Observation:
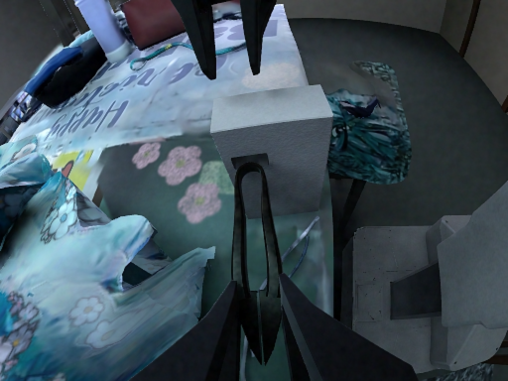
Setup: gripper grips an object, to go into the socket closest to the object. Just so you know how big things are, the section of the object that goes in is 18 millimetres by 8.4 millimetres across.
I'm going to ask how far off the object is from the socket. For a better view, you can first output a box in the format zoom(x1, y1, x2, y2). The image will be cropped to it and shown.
zoom(170, 140, 310, 280)
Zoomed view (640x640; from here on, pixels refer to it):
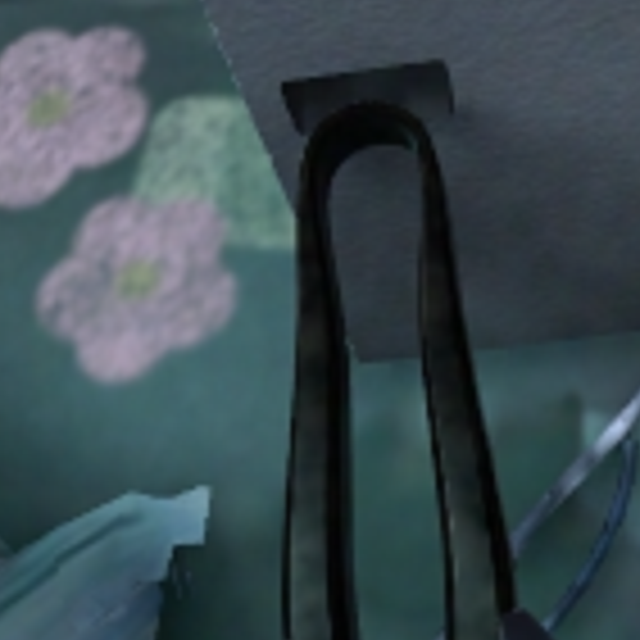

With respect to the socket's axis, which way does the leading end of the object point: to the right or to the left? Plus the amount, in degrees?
1° left

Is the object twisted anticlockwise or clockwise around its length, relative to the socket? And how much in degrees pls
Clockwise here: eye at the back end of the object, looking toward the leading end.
4° anticlockwise

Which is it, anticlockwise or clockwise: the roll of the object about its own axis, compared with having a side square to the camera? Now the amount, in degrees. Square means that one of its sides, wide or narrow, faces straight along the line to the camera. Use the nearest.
11° anticlockwise

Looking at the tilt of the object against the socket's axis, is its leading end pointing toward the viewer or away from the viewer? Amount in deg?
3° toward
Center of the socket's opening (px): (369, 98)
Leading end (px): (368, 118)
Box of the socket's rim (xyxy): [277, 58, 456, 136]
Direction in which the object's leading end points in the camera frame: [-0.06, -0.87, 0.48]
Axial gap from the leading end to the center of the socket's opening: 3.0 mm
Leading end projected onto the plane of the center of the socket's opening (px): (367, 99)
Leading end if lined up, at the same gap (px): (369, 117)
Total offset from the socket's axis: 0.2 mm
